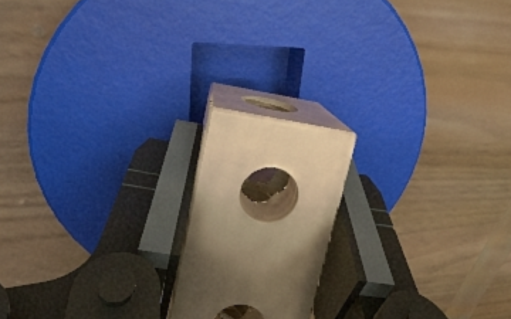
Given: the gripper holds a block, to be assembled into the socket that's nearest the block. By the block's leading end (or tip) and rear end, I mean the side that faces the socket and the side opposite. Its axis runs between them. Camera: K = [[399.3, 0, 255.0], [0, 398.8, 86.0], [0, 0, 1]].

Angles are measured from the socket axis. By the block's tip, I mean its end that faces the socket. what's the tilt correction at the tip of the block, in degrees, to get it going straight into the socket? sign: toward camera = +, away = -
+10°
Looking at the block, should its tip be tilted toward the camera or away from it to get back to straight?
toward
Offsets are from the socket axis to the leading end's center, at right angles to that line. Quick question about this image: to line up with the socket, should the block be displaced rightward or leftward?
It should be displaced rightward.
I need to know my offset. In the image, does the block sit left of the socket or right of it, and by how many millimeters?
Left of it, 2.8 mm
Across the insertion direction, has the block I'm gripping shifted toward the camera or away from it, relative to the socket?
It has shifted away from the camera.
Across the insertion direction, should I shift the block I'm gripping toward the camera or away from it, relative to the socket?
I should shift it toward the camera.
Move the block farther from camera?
No
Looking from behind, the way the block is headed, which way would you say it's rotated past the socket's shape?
Clockwise.
